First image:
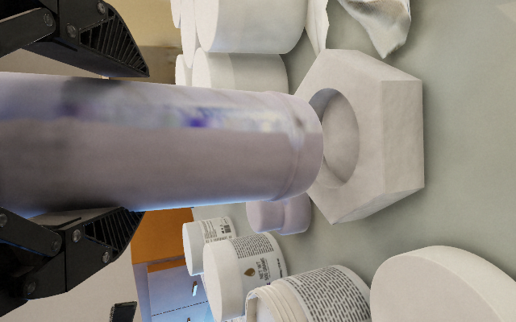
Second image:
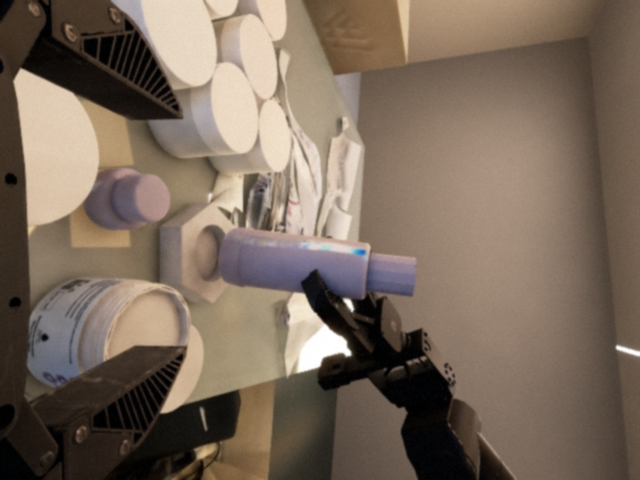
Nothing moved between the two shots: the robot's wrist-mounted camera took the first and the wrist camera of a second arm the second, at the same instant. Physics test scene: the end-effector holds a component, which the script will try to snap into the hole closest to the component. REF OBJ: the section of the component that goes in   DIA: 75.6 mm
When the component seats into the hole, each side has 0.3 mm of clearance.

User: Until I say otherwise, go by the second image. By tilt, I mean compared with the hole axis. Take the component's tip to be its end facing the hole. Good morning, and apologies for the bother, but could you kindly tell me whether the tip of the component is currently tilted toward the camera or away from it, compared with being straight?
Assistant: Toward
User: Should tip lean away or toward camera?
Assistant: away
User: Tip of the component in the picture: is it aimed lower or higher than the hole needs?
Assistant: higher
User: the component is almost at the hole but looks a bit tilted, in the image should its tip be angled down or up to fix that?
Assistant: its tip should be angled down.
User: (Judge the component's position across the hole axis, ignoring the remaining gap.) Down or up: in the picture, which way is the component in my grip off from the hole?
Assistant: down
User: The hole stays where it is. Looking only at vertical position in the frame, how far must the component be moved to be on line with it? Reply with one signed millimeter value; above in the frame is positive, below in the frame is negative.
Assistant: +2.1 mm
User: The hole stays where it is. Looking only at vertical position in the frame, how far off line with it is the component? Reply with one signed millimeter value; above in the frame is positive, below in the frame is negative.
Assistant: -2.1 mm
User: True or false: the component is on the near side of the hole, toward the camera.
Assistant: True
